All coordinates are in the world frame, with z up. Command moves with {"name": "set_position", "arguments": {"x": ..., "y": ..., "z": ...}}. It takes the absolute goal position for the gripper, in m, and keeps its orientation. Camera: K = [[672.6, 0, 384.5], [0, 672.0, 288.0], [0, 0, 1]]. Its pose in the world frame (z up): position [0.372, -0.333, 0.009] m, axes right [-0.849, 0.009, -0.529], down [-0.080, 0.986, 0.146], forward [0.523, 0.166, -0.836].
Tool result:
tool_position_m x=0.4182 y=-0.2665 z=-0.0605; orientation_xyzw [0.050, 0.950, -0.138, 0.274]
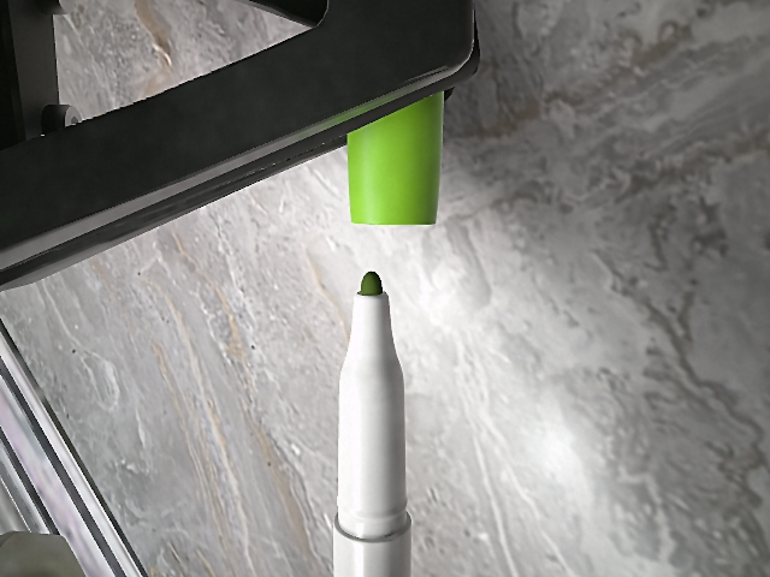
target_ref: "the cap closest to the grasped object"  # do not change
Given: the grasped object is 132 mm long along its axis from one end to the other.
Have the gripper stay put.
{"name": "set_position", "arguments": {"x": 0.4182, "y": -0.2665, "z": -0.0605}}
